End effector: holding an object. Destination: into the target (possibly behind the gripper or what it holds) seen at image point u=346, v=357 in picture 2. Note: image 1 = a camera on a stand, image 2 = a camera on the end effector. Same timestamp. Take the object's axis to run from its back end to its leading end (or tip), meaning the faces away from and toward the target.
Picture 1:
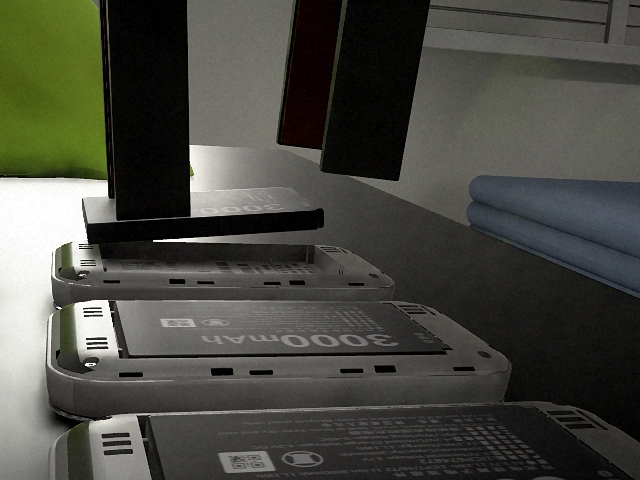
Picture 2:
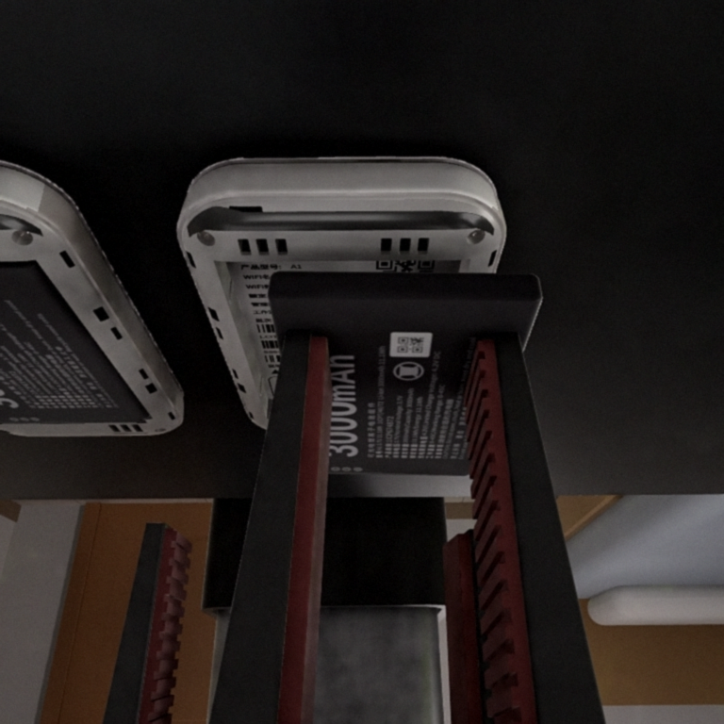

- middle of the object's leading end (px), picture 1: (199, 222)
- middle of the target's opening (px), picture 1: (220, 257)
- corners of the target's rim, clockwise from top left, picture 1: (96, 240), (314, 245), (354, 276), (102, 272)
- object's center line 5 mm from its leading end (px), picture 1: (199, 208)
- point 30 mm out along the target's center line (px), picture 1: (225, 168)
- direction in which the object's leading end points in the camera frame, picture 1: [0.00, 0.97, 0.23]
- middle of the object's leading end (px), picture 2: (396, 382)
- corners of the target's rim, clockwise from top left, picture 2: (210, 258), (473, 256), (432, 420), (266, 421)
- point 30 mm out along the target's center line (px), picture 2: (346, 474)
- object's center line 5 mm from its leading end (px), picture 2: (396, 400)
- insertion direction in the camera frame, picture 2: [-0.01, -0.88, 0.48]
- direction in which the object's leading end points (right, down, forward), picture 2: [0.02, -0.83, 0.56]
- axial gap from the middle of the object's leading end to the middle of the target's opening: 10 mm
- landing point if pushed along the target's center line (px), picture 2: (394, 345)
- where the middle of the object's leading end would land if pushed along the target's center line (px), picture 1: (198, 250)
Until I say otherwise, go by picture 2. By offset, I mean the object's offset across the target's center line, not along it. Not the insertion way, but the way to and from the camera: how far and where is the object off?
5 mm too close to the camera
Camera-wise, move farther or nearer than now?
Farther
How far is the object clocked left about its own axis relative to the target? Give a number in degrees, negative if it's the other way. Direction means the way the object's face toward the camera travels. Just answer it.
1
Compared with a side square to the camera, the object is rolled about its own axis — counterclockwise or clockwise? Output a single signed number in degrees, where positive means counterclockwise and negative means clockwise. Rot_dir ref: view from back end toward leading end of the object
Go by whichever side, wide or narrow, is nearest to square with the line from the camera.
-2
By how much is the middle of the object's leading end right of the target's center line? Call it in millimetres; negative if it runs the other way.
12
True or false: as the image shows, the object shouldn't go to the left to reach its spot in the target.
False
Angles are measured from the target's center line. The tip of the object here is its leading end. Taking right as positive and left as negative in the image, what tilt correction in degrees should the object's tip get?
-2°
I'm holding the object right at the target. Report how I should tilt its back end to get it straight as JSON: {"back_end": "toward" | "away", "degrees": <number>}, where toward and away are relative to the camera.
{"back_end": "away", "degrees": 5}
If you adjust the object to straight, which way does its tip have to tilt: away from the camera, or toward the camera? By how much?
Toward the camera, 5 degrees
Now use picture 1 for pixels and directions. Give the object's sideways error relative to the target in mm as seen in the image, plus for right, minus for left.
-7 mm
